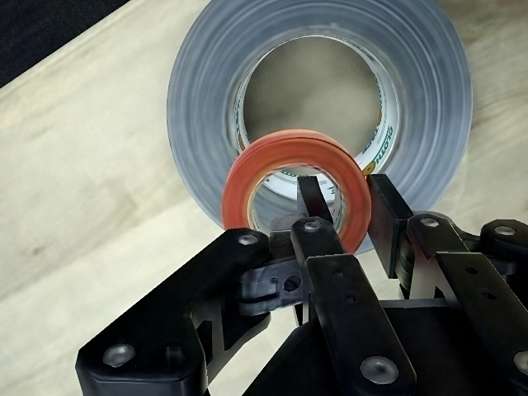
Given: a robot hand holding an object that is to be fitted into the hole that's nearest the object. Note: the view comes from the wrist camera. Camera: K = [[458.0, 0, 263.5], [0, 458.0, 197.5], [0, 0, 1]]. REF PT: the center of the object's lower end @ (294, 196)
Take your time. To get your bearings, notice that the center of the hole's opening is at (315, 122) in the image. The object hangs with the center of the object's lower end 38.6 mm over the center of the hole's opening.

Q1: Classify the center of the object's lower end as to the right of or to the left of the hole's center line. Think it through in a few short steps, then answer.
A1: Leading end at (294, 196), hole at (315, 122)
Gap along the axis ≈ 38.6 mm
Pushed straight in, it lands at (293, 169)
Its miss has a component of 19.7 px to the left
Scale that way ≈ 2.16 px/mm
Offset = 19.7 / 2.16 = 9.1 mm
Final answer: Left
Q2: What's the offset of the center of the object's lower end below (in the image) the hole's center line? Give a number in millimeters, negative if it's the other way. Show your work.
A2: Leading end at (294, 196), hole at (315, 122)
Gap along the axis ≈ 38.6 mm
Pushed straight in, it lands at (293, 169)
Its miss has a component of 46.8 px toward the bottom of the picture
Scale that way ≈ 2.11 px/mm
Offset = 46.8 / 2.11 = 22.2 mm
Final answer: 22.2
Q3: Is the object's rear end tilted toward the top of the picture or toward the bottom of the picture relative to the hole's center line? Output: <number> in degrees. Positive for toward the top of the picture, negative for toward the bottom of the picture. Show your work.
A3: Leading end at (294, 196)
10 mm back along its center line: (296, 204)
If it were straight, that would be at (294, 205)
The difference has a component of 1.6 px toward the top of the picture
At about 2.5 px/mm, that's 1.6 / 2.5 = 0.6 mm
Its rear end leans asin(0.6 / 10) = 3° that way, so its leading end points toward the bottom of the picture
Final answer: 3
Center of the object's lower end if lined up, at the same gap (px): (319, 141)
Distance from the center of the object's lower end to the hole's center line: 24.0 mm
